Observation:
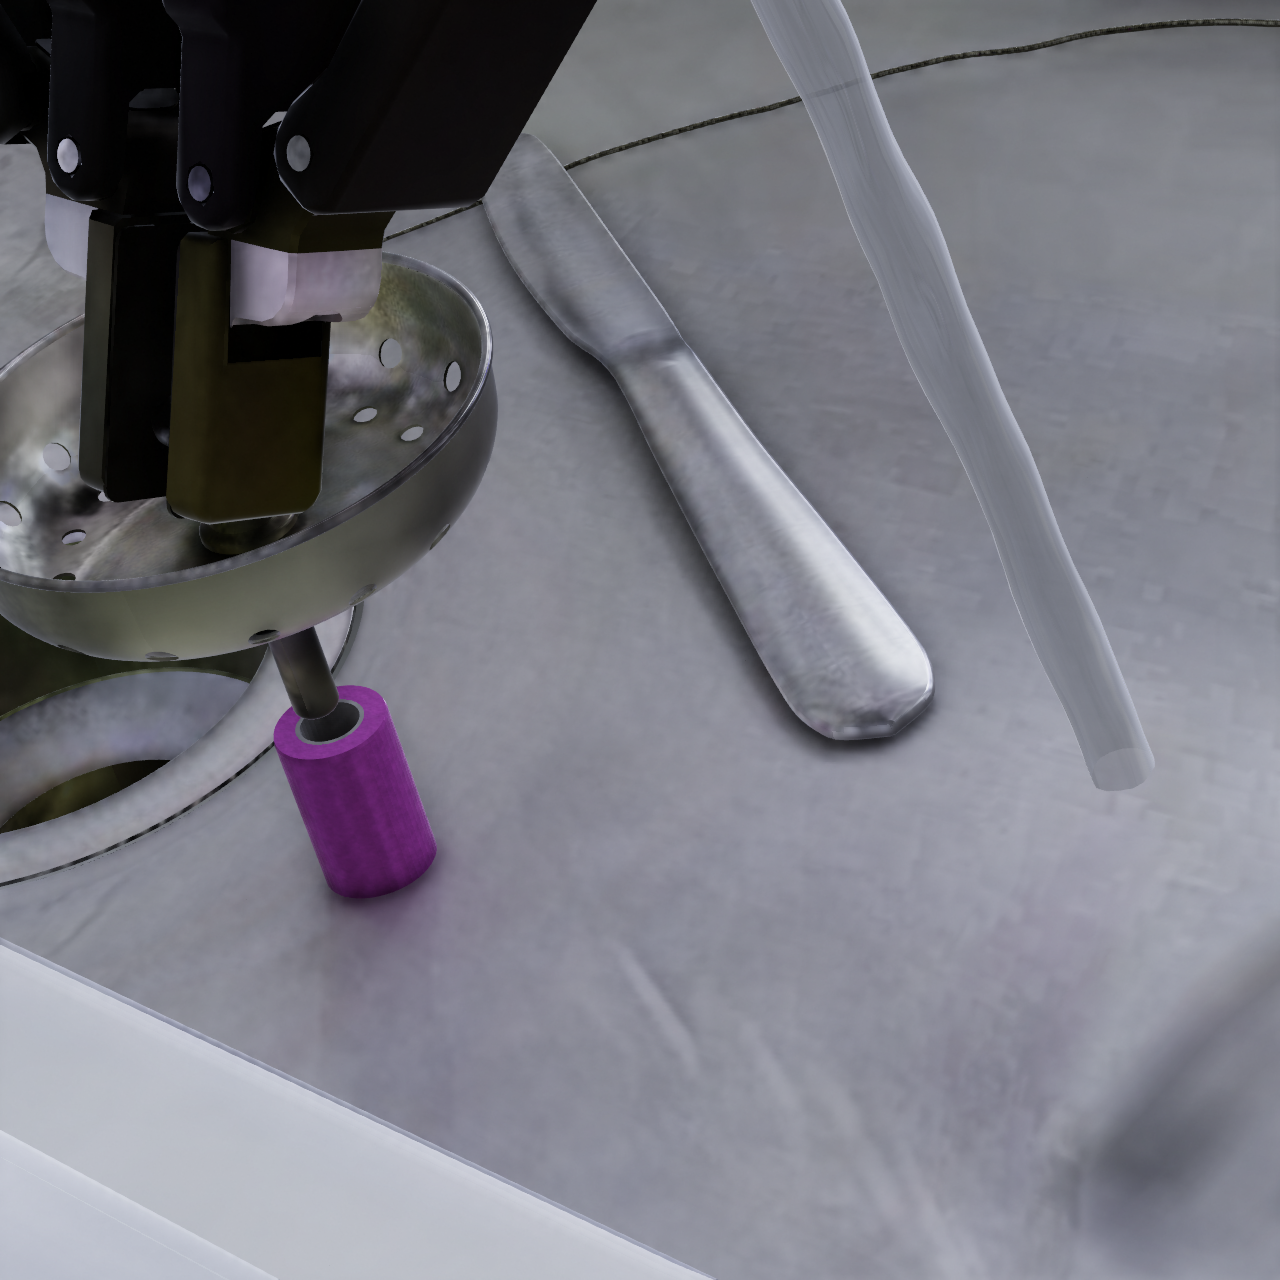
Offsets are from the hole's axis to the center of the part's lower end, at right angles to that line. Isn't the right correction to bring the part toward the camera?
No
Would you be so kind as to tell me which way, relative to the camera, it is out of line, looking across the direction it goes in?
Toward the camera
